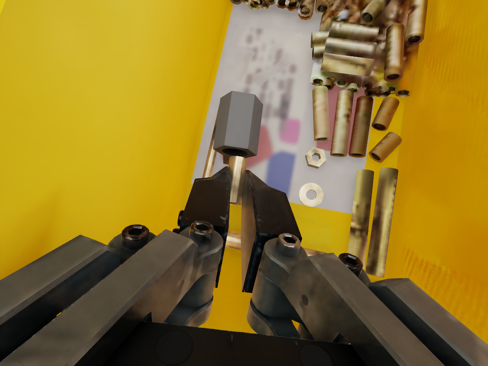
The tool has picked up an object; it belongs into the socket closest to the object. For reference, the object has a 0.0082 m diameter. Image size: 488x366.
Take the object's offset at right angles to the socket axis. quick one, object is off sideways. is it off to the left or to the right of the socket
to the right
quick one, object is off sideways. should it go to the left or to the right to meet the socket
to the left
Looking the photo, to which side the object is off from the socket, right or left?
Right
